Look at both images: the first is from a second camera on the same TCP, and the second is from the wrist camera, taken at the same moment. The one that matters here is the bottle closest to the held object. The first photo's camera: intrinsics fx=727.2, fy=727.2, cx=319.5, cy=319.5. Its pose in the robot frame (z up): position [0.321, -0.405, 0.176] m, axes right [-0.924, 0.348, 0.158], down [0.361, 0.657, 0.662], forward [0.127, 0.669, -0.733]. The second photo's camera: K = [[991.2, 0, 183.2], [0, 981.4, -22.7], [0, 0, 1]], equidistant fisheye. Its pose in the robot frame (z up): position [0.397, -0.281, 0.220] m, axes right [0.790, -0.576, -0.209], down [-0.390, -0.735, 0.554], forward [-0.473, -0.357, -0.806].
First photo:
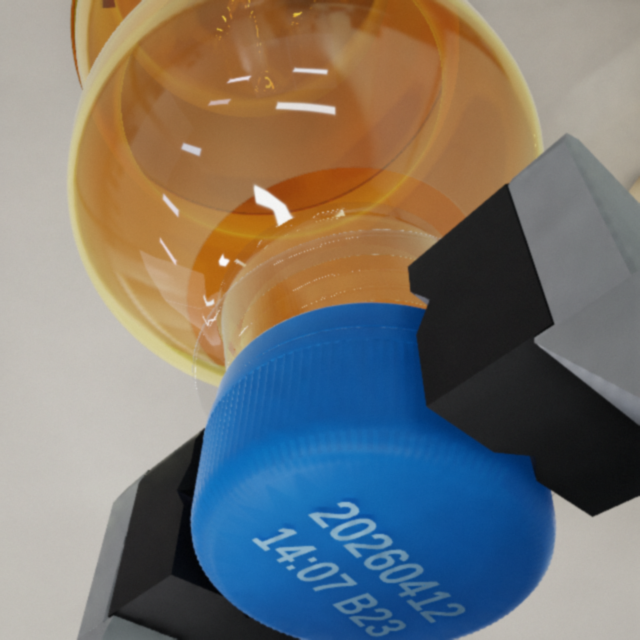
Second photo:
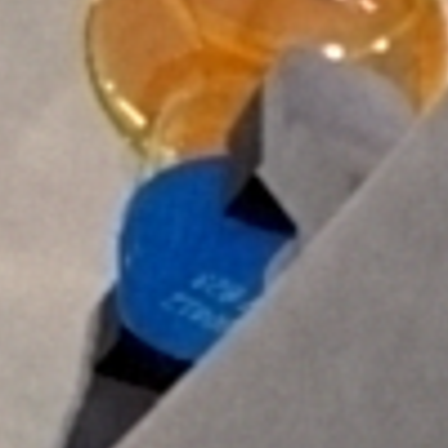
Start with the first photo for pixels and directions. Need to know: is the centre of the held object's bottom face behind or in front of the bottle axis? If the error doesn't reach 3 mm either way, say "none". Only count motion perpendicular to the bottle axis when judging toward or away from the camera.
none
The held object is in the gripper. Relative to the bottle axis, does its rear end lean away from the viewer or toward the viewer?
toward
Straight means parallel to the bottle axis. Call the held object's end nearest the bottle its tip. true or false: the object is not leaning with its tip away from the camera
false
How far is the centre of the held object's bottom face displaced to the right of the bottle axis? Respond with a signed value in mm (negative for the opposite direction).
0
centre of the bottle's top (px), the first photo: (363, 390)
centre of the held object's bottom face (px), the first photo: (370, 423)
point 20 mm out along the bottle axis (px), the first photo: (417, 587)
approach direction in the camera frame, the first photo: [-0.16, -0.66, 0.73]
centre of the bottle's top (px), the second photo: (230, 198)
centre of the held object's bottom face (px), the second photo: (227, 223)
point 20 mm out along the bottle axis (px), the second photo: (200, 316)
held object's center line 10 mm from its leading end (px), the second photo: (230, 283)
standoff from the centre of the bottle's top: 4 mm
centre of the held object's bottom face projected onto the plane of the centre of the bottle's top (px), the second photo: (232, 199)
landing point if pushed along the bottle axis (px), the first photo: (360, 388)
